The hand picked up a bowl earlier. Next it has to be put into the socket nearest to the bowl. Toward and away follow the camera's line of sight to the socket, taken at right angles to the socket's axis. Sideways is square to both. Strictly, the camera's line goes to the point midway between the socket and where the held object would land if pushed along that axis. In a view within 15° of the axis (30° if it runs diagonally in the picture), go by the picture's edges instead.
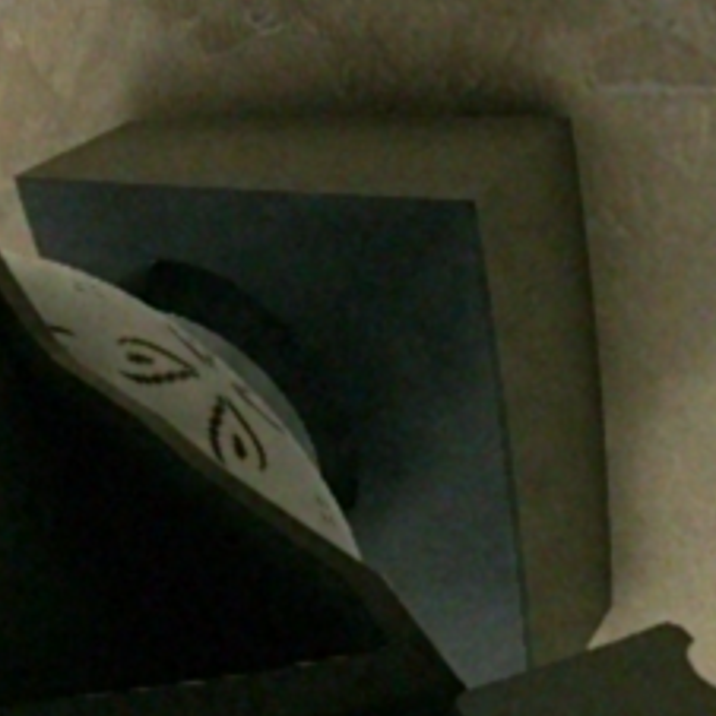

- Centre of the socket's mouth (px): [219, 411]
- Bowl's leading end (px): [198, 431]
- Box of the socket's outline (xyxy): [103, 261, 357, 545]
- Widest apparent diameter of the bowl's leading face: 288 px
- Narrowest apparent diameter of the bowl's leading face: 165 px
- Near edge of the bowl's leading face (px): [271, 373]
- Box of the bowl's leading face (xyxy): [89, 306, 323, 540]
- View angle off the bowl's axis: 55.5 degrees
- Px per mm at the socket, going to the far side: 3.1
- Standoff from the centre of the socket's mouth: 10 mm
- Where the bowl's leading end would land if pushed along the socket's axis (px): [238, 400]
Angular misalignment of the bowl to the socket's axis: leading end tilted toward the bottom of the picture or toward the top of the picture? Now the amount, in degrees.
4.9 degrees up
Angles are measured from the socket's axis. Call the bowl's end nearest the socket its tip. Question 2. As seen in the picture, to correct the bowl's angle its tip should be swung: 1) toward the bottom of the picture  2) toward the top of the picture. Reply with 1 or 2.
1
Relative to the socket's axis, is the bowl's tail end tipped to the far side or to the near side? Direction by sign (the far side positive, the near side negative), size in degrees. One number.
-2.9
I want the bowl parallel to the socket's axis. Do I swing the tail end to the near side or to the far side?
Far side
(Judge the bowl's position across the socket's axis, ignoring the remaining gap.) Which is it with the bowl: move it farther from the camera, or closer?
Move it farther from the camera, 7 mm.
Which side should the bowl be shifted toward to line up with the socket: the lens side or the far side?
the far side
